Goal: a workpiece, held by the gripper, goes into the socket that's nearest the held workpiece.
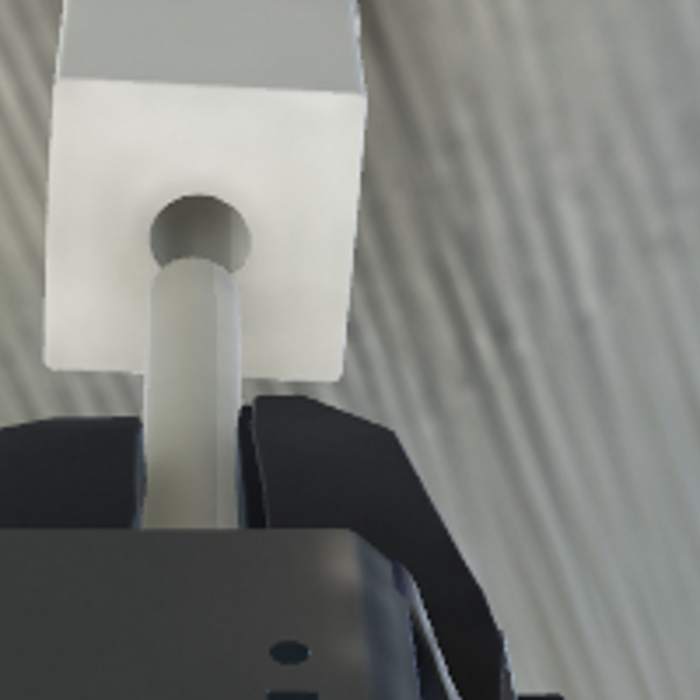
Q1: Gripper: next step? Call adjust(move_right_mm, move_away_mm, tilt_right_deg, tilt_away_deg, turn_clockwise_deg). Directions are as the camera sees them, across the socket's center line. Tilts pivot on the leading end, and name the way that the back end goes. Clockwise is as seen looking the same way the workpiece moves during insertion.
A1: adjust(0.7, -4.7, 1, -1, 0)

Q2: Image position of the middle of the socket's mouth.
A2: (199, 240)

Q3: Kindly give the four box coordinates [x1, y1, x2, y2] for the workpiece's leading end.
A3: [147, 255, 238, 335]

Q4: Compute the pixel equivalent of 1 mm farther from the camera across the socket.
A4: 9.6

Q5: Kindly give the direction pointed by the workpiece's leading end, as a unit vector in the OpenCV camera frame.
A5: [0.05, -0.49, 0.87]

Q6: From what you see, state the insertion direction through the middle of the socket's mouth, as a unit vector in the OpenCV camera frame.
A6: [0.04, -0.48, 0.88]

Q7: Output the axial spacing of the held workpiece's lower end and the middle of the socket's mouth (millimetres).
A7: 2.1

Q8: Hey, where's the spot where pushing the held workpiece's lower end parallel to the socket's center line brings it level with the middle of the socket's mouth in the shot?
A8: (192, 285)

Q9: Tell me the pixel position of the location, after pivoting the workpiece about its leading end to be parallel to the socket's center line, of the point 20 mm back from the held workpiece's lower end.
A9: (195, 400)
